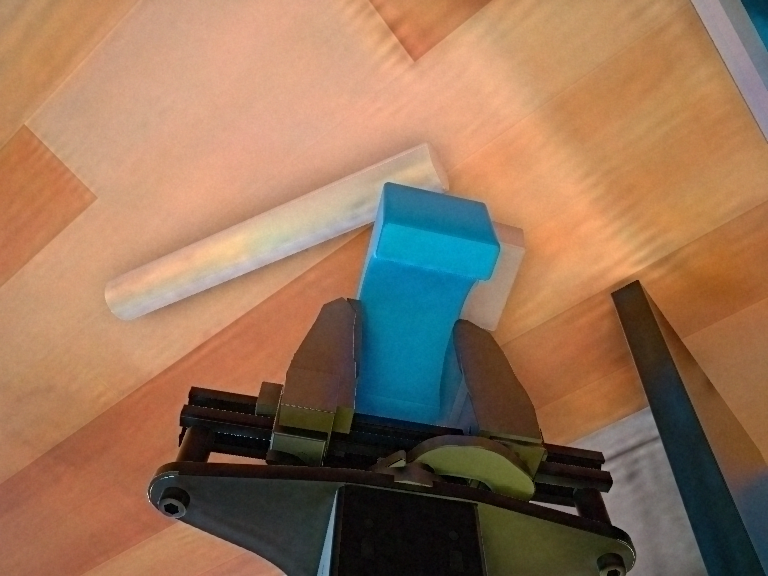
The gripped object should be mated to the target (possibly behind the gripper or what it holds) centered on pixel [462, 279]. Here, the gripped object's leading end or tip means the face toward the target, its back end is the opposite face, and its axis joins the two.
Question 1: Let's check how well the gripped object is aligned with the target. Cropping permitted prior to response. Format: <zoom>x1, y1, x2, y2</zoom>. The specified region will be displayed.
<zoom>170, 60, 590, 480</zoom>
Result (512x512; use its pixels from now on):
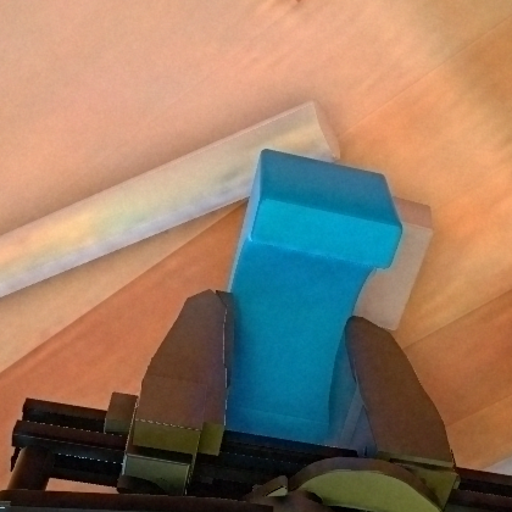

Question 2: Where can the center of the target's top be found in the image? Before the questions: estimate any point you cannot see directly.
(356, 267)

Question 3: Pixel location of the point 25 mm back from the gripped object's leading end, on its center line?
(295, 329)

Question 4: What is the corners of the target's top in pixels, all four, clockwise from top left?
(312, 197), (434, 228), (397, 332), (284, 303)

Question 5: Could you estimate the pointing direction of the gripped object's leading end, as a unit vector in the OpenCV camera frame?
[0.01, -0.48, 0.88]

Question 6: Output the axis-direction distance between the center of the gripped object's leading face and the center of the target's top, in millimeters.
3 mm

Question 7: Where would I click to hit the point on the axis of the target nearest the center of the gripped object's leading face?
(356, 273)

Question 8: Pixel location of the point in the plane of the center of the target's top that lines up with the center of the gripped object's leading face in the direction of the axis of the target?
(293, 268)

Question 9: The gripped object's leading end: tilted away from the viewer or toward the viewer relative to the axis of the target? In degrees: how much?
away, 2°

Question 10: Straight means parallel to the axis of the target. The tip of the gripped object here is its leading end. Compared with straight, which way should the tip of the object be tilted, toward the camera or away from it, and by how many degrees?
Toward the camera, 2°

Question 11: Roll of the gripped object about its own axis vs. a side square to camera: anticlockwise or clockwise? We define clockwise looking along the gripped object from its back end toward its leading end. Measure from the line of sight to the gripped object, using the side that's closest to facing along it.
clockwise

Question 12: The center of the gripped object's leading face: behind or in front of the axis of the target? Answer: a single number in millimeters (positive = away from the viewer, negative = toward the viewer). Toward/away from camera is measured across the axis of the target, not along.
2

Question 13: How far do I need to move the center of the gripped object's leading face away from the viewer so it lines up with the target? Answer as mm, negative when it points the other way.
-2

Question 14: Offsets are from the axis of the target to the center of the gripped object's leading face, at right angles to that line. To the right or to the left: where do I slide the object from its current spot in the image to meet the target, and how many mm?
To the right, 15 mm

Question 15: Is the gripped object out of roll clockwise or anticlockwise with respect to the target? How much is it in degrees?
clockwise, 1°

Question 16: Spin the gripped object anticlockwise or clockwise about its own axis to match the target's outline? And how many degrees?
anticlockwise, 1°
